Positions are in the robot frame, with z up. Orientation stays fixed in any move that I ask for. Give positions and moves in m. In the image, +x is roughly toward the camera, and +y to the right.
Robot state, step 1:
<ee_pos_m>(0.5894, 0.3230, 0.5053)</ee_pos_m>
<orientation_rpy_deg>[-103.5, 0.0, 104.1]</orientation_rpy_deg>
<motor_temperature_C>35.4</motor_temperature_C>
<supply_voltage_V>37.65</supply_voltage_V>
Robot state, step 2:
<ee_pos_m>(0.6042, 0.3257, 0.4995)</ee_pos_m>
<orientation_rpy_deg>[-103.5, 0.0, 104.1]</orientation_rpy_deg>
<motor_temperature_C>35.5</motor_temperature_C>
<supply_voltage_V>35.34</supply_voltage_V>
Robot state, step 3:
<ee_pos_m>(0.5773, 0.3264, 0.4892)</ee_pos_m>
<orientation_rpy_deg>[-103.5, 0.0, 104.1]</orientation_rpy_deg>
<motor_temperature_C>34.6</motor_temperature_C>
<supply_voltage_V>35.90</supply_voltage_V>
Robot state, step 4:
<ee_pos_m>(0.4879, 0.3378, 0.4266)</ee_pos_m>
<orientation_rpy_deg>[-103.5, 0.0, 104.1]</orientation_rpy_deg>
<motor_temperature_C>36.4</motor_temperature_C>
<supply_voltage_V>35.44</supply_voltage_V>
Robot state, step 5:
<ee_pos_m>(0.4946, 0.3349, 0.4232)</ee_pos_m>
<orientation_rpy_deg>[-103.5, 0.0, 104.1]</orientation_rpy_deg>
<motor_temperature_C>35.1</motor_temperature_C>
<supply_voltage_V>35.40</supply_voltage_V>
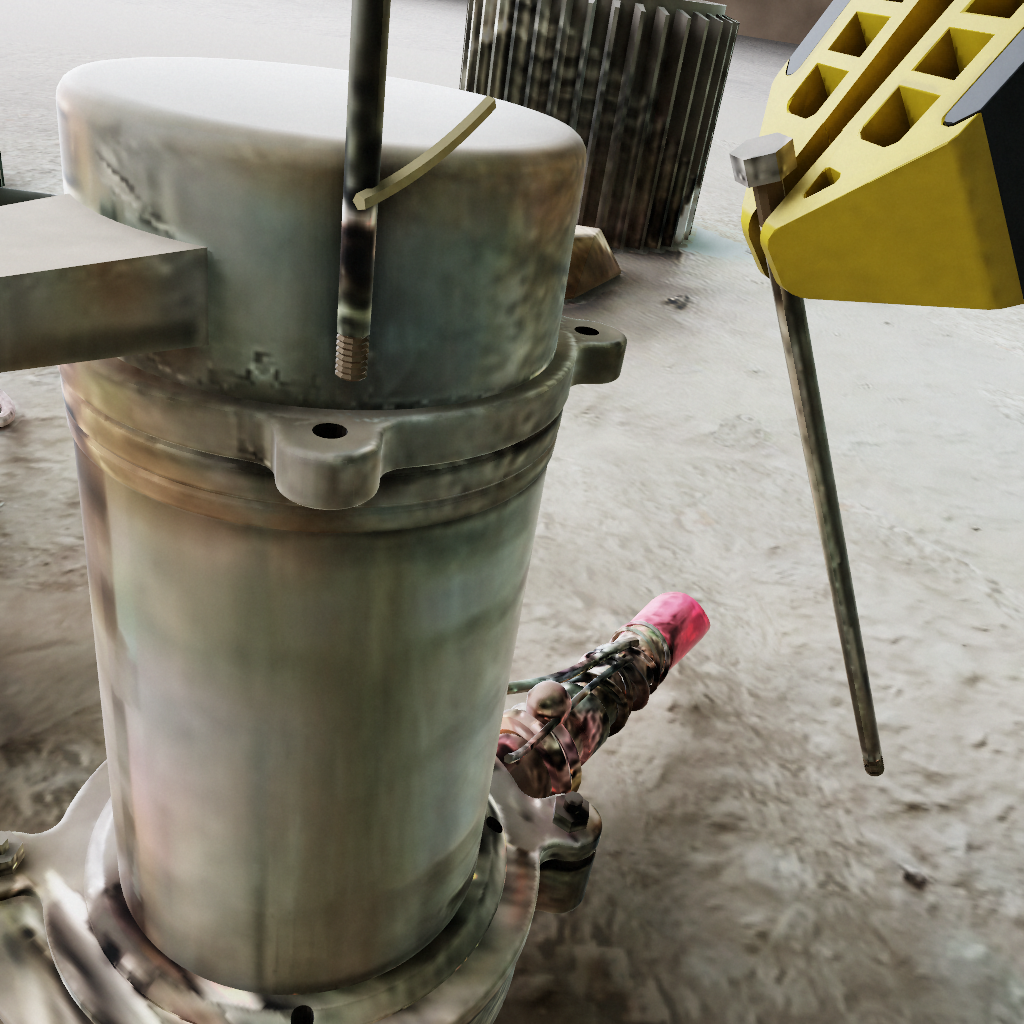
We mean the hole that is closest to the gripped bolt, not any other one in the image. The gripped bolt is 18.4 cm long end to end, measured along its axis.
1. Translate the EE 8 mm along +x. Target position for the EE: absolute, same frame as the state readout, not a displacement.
(0.5026, 0.3349, 0.4232)

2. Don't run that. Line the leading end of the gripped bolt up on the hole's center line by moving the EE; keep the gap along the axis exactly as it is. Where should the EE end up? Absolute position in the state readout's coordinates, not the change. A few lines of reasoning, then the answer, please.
Now at (0.4946, 0.3349, 0.4232)
Move by (-0.0007, -0.0032, 0.0000)
x: 0.4946 - 0.0007 = 0.4939
y: 0.3349 - 0.0032 = 0.3317
z: 0.4232 + 0.0000 = 0.4232
Answer: (0.4939, 0.3317, 0.4232)
